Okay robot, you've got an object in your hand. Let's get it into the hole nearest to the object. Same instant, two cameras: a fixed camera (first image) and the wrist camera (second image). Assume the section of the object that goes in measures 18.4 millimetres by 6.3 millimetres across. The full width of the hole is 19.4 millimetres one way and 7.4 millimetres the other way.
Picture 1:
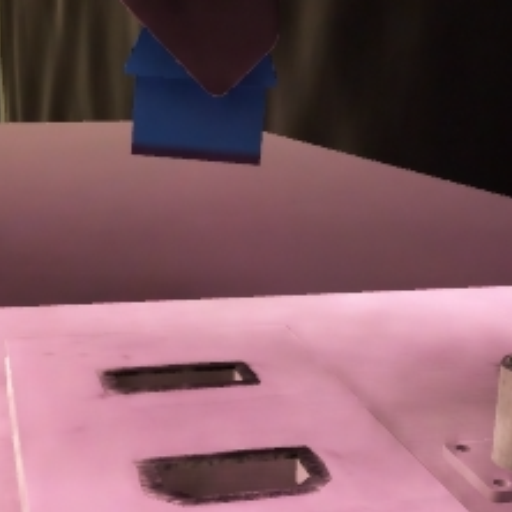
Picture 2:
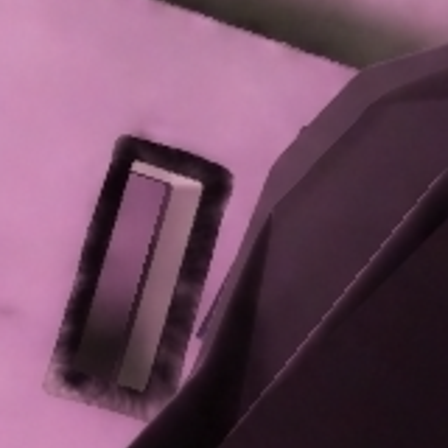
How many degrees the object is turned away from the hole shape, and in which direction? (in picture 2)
13° clockwise
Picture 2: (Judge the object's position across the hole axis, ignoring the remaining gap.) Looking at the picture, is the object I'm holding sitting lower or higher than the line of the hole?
higher
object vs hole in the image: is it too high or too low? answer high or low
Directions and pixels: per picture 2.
high
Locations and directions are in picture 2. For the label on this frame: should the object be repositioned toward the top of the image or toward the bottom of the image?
Bottom
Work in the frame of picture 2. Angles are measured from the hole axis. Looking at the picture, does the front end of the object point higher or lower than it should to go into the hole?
lower
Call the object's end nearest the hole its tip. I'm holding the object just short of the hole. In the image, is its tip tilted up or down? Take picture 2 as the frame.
Down
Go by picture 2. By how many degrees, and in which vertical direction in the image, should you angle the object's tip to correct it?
4° up
